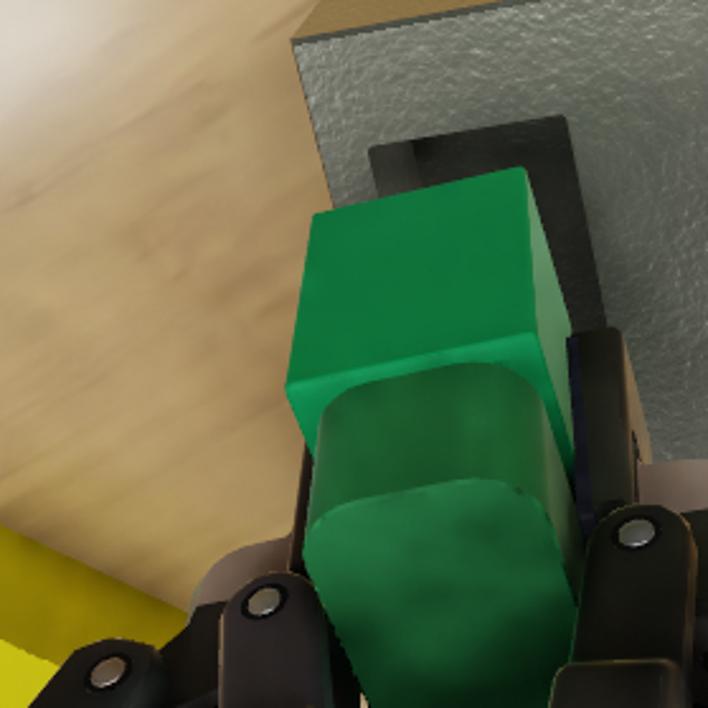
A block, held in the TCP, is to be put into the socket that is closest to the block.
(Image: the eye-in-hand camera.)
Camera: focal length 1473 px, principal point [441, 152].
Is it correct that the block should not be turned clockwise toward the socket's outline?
No

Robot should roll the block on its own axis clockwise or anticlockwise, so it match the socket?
clockwise

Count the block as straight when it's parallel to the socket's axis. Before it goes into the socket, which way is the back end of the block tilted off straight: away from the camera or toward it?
The back end is tilted 9° away from the camera.

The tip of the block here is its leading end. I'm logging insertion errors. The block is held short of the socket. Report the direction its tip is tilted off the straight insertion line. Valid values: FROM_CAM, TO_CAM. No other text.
TO_CAM

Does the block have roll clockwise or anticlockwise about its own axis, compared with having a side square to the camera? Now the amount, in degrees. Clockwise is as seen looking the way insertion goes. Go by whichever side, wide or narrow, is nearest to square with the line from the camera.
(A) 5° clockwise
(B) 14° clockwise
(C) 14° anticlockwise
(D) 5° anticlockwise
C

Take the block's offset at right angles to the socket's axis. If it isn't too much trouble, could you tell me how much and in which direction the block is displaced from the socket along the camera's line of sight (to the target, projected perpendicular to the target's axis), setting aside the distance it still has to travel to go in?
3 mm toward the camera

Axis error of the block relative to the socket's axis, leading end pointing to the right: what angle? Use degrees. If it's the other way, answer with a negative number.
-7

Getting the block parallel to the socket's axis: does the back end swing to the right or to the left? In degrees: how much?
7° left

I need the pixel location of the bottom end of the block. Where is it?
[473, 361]

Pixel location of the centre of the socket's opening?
[504, 310]

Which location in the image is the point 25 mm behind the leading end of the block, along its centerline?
[475, 477]

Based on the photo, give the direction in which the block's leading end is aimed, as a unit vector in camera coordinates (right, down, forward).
[0.01, -0.51, 0.86]

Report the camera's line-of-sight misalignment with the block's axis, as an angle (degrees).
39

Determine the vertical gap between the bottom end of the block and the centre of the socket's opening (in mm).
24

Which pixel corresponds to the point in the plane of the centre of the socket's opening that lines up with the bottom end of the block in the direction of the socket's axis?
[487, 291]
